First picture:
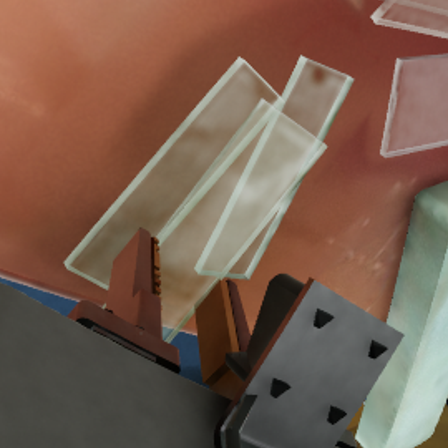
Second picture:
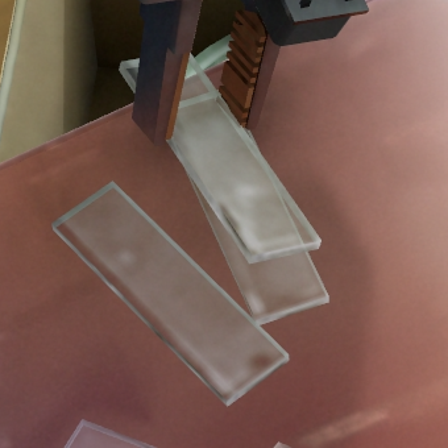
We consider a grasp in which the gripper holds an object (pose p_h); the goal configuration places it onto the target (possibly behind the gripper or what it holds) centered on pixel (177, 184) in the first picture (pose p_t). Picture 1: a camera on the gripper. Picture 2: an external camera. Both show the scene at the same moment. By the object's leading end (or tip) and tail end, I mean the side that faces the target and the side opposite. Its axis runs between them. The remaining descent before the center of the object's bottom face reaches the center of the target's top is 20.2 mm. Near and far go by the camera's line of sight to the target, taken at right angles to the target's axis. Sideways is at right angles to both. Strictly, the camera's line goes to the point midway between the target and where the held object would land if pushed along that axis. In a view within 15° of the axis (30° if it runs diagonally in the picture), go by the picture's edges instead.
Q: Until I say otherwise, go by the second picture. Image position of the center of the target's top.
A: (242, 199)

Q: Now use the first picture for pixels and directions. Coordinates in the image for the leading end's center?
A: (205, 234)

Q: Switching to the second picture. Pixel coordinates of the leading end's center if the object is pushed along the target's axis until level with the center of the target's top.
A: (219, 193)

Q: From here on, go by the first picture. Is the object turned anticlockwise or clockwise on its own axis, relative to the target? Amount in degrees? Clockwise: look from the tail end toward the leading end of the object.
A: 6.8° anticlockwise

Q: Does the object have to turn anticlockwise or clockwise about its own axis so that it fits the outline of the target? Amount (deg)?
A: 6.8° clockwise

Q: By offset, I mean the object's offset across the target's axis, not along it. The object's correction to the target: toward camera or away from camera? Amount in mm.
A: Toward camera, 6.9 mm.

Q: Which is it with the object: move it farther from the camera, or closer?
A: Move it closer to the camera, 6.9 mm.

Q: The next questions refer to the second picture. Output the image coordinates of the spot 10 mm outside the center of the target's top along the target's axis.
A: (240, 182)

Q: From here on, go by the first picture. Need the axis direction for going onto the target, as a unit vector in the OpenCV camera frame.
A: [-0.45, -0.45, 0.77]

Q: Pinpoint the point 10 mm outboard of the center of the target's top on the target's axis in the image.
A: (190, 199)

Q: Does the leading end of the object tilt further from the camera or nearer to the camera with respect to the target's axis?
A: Further

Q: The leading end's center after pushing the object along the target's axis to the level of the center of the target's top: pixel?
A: (178, 203)

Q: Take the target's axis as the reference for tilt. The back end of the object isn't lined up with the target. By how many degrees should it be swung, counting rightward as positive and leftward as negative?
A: +8.9°

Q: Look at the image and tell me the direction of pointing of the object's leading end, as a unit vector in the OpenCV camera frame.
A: [-0.16, -0.33, 0.93]

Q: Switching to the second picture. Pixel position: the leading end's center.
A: (216, 157)
